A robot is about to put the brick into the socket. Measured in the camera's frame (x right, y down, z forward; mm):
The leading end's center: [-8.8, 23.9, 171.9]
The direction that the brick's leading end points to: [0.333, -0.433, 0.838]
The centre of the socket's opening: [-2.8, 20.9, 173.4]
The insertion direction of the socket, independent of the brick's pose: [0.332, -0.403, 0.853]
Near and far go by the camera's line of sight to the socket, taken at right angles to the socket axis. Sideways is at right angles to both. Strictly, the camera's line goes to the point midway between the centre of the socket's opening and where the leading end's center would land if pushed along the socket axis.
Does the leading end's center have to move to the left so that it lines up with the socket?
No

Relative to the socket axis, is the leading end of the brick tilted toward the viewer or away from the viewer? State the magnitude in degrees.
2° toward

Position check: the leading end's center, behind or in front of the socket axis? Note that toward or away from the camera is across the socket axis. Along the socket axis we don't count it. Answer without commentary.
Behind
